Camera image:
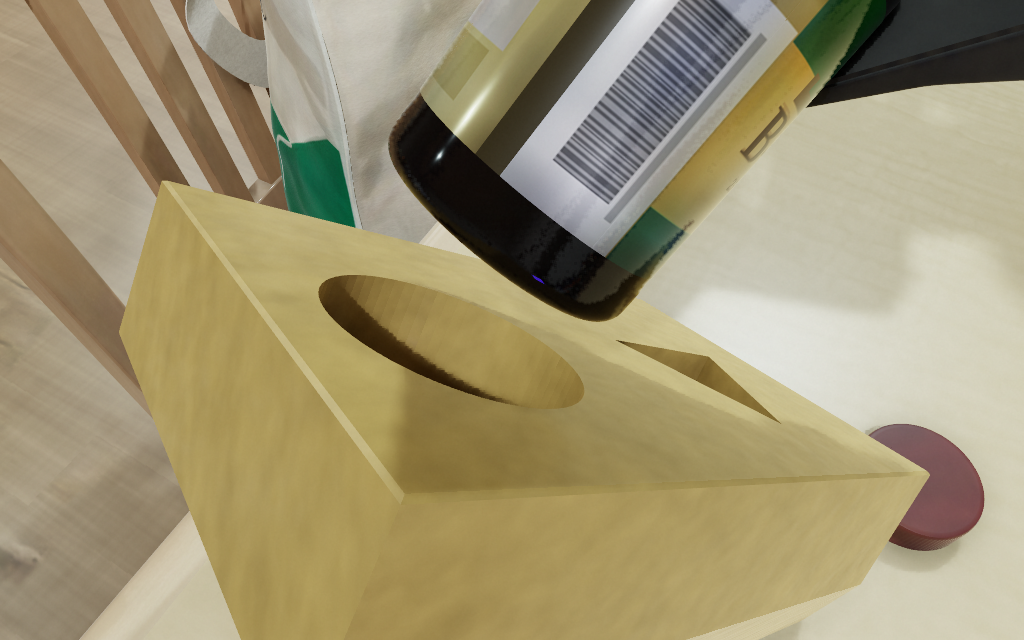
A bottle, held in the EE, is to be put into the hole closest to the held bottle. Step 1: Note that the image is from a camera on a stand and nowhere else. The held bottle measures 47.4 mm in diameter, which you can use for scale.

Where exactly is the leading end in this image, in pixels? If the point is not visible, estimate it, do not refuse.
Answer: [498, 234]
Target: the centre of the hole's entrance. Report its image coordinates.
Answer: [456, 335]
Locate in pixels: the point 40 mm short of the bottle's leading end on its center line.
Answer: [662, 29]
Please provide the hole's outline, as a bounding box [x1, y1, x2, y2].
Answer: [319, 275, 584, 408]
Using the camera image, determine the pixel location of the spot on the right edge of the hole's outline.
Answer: [584, 387]
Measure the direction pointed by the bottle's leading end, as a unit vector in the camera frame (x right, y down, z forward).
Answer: [-0.62, 0.73, 0.29]
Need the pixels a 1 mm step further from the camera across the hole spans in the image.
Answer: 1.7
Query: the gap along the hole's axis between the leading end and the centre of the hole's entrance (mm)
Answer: 19 mm
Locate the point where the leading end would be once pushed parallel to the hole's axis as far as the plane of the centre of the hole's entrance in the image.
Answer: [457, 334]
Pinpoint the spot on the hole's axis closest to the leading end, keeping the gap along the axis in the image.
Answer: [498, 234]
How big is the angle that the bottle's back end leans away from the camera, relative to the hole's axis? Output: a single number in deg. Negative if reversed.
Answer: -4
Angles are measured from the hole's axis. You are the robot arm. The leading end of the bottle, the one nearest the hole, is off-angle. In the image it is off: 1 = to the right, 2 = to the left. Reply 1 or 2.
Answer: 2
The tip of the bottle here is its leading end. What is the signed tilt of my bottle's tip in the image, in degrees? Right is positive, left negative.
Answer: -16°
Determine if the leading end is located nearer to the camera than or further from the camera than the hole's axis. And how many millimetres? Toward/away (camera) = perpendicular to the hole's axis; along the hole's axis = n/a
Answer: 0 mm
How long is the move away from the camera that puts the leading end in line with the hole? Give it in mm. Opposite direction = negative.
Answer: 0
